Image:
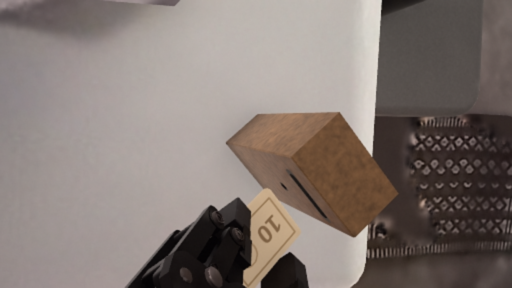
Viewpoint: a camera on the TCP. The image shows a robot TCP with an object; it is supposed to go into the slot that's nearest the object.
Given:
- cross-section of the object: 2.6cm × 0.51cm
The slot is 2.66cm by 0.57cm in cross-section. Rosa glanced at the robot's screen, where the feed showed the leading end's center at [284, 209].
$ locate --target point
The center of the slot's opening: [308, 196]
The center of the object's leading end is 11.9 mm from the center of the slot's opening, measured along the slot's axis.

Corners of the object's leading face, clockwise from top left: [264, 187], [270, 186], [304, 231], [297, 231]
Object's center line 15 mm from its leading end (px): [262, 233]

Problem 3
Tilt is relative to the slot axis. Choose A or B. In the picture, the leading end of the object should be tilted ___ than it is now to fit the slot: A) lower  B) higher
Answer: A
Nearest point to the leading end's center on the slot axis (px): [289, 214]
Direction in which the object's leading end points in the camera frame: [0.64, -0.60, 0.47]

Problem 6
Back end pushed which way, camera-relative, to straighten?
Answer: Away from the camera.

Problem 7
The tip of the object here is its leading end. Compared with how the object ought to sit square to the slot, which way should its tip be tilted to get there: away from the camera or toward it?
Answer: Toward it

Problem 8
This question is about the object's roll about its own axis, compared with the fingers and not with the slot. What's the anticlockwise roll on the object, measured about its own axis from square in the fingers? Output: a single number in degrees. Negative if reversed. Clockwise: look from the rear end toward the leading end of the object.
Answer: 1.7

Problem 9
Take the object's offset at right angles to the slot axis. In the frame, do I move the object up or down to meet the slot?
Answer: down

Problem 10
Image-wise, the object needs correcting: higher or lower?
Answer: Lower
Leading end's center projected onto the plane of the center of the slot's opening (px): [303, 190]
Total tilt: 16.7 deg
